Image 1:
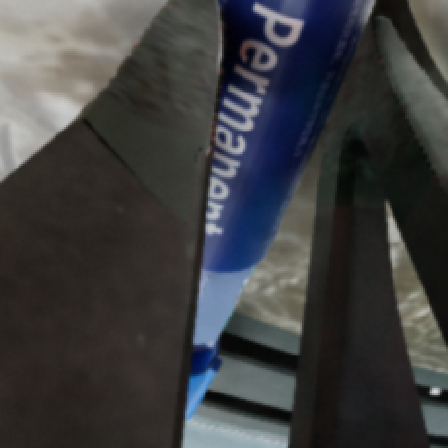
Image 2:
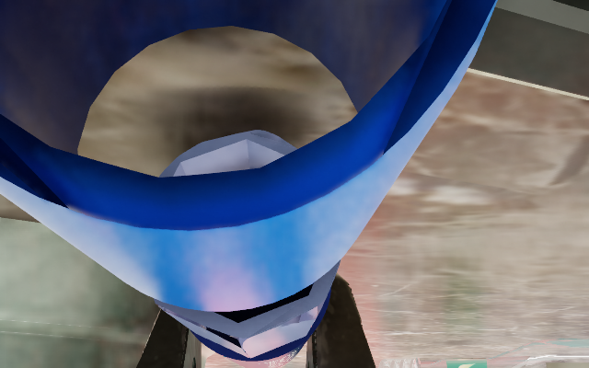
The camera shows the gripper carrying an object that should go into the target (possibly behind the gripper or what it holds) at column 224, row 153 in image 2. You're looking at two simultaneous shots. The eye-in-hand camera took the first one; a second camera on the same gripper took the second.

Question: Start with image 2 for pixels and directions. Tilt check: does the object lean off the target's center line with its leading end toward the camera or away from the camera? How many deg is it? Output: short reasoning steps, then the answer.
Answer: Leading end at (241, 227)
50 mm back along its center line: (257, 302)
If it were straight, that would be at (250, 296)
The difference has a component of 7.4 px toward the camera
At about 6.36 px/mm, that's 7.4 / 6.36 = 1.2 mm
Its tail end leans asin(1.2 / 50) = 1° that way, so its leading end points away from the camera
=> Away, 1°
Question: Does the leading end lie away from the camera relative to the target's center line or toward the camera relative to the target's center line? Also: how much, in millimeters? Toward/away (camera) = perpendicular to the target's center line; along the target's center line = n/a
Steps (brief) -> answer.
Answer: Image 2: leading end at (241, 227), target at (224, 153)
Image 1: leading end at (179, 315), target at (171, 337)
Let g be the gap along the axis, d the offset away from image 2's camera, and s the offset to the right in image 2
s ≈ 0.4 mm
In image 2 it looks 6.3 mm out along the axis: 0.33 g - 0.94 d + 0.01 s = 6.3
In image 1 it looks 4.9 mm out along the axis: 0.57 g + 0.82 d - 0.05 s = 4.9
Solving: g = 12.1 mm, d = -2.4 mm
=> Toward, 2.4 mm
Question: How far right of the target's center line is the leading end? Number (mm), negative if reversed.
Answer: 0.4
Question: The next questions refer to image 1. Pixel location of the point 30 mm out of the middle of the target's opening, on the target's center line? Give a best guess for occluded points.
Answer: (208, 252)
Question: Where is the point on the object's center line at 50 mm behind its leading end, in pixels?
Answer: (250, 127)
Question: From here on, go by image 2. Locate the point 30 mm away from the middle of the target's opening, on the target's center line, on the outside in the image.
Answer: (239, 242)
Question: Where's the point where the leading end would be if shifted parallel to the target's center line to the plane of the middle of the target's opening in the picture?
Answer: (235, 187)
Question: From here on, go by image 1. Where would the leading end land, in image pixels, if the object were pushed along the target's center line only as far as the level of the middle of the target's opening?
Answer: (166, 345)
